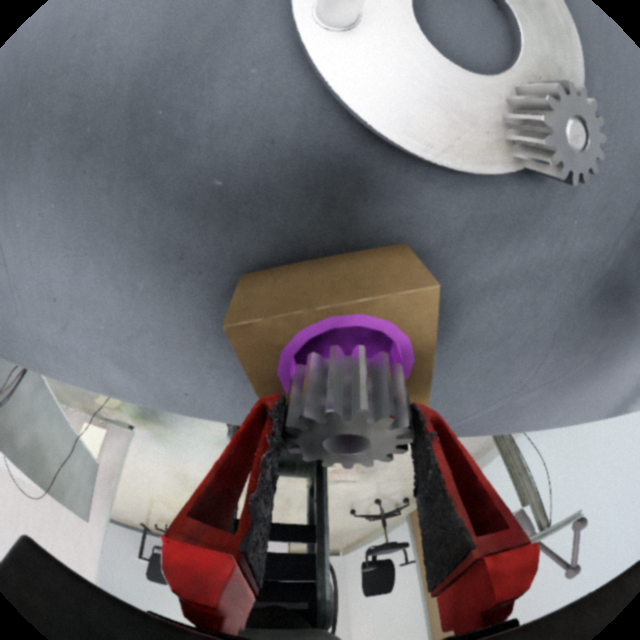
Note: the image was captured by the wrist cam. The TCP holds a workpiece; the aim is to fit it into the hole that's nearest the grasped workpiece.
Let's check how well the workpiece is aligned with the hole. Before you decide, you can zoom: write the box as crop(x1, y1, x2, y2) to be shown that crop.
crop(220, 300, 430, 510)
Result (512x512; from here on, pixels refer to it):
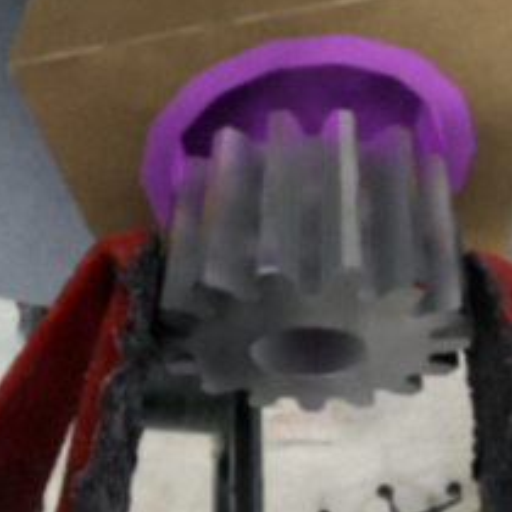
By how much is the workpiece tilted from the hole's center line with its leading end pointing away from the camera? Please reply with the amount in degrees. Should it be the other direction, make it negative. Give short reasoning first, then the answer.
If it were straight, the workpiece would be seen about 49° from end-on
It's seen about 52° from end-on
Its tail end leans 52 - 49 = 3° farther from the camera, so its leading end points closer to the camera
Answer: -3
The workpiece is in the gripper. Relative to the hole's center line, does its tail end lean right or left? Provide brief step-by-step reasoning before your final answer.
Leading end at (313, 206)
20 mm back along its center line: (311, 322)
If it were straight, that would be at (331, 316)
The difference has a component of 20.8 px left
At about 7.54 px/mm, that's 20.8 / 7.54 = 2.8 mm
Its tail end leans asin(2.8 / 20) = 8° that way, so its leading end points right
Answer: left
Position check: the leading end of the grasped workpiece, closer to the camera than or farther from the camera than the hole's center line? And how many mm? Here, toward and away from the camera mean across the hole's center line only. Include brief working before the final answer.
Leading end at (313, 206), hole at (310, 174)
Gap along the axis ≈ 7.3 mm
Pushed straight in, it lands at (307, 172)
Its miss has a component of 2.5 px closer to the camera
Scale that way ≈ 4.32 px/mm
Offset = 2.5 / 4.32 = 0.6 mm
Answer: 0.6 mm closer
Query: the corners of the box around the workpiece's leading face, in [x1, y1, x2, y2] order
[174, 106, 452, 279]
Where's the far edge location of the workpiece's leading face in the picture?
(326, 279)
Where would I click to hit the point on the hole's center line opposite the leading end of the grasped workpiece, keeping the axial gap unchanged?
(316, 208)
